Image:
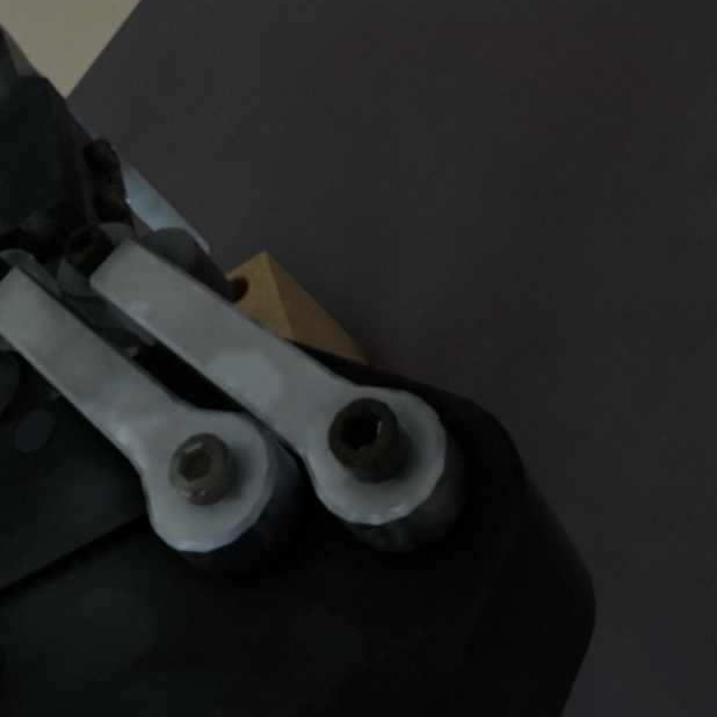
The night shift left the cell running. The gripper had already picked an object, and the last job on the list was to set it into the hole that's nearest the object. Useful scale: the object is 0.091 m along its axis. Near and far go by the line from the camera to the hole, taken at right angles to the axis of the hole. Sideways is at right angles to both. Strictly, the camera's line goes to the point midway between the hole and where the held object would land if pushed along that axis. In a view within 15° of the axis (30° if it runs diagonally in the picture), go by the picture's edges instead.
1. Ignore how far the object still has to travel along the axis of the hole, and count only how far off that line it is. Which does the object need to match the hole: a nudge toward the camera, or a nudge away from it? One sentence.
It needs a nudge away from the camera.
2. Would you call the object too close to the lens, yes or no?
Yes
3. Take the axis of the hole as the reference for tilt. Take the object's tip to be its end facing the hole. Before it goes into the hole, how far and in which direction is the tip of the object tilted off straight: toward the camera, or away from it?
11° away from the camera
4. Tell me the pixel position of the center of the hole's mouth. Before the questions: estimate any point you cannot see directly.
[235, 290]
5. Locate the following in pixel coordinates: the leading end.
[197, 253]
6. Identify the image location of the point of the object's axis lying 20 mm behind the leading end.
[155, 211]
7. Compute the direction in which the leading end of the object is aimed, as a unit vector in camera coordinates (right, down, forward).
[0.44, 0.51, 0.74]
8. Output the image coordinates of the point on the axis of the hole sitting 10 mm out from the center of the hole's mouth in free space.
[212, 268]
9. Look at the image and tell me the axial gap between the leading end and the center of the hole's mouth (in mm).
20.0 mm
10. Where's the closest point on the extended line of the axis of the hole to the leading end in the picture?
[188, 245]
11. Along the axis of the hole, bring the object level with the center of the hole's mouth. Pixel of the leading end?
[245, 298]
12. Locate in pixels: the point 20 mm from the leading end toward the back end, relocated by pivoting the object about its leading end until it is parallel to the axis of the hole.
[145, 204]
